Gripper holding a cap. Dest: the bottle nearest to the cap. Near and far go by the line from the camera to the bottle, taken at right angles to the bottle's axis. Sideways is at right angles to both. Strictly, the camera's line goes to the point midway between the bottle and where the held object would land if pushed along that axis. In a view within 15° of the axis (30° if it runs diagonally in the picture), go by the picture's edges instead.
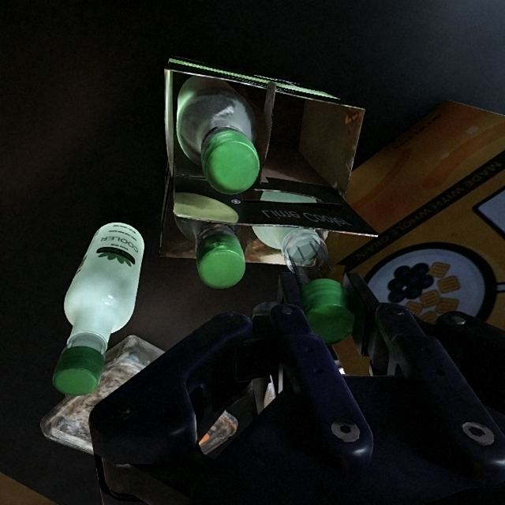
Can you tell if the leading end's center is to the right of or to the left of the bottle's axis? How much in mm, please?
4.2 mm left
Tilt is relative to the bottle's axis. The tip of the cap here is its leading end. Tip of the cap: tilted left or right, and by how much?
Right by 9°
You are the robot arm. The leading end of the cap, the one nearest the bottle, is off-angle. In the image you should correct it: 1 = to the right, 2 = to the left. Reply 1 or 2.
2
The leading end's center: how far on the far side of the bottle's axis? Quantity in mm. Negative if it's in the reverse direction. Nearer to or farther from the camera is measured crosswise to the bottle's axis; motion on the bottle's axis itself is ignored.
-8.1
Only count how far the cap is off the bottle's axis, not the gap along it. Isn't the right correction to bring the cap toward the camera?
No
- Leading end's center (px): [320, 299]
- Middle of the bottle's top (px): [314, 270]
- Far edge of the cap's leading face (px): [329, 317]
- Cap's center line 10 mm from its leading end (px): [323, 314]
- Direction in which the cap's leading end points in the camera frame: [-0.01, -0.55, 0.83]
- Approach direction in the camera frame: [-0.16, -0.51, 0.84]
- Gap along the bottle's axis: 30.6 mm
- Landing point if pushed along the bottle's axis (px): [302, 263]
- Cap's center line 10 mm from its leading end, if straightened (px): [327, 313]
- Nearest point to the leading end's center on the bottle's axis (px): [334, 306]
